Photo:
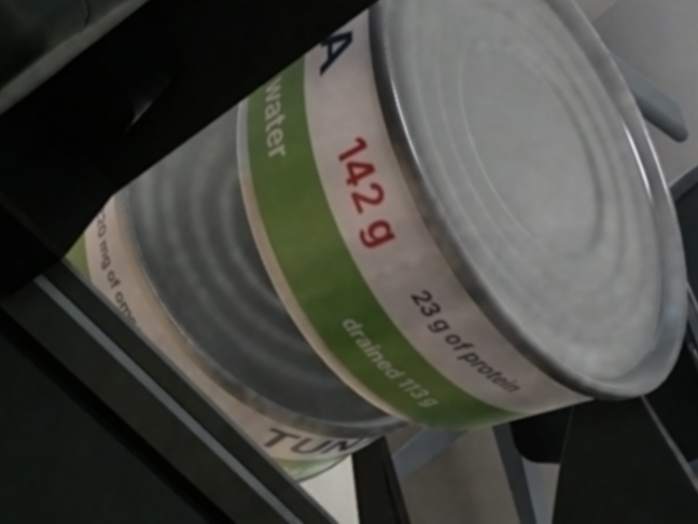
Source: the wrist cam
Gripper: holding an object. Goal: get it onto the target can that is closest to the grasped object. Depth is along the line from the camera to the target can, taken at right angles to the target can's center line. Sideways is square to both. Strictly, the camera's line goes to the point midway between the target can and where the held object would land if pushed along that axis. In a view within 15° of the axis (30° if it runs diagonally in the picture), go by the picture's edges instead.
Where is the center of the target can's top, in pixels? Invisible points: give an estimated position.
[325, 220]
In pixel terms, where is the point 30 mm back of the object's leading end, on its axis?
[534, 143]
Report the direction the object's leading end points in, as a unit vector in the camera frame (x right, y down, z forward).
[-0.76, 0.40, 0.51]
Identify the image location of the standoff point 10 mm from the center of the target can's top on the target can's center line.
[354, 194]
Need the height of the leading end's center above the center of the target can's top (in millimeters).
19 mm
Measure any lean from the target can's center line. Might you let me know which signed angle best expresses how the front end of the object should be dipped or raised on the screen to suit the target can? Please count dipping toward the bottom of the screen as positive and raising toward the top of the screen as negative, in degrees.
+11.2°
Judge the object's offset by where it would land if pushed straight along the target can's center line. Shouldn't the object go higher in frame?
Yes
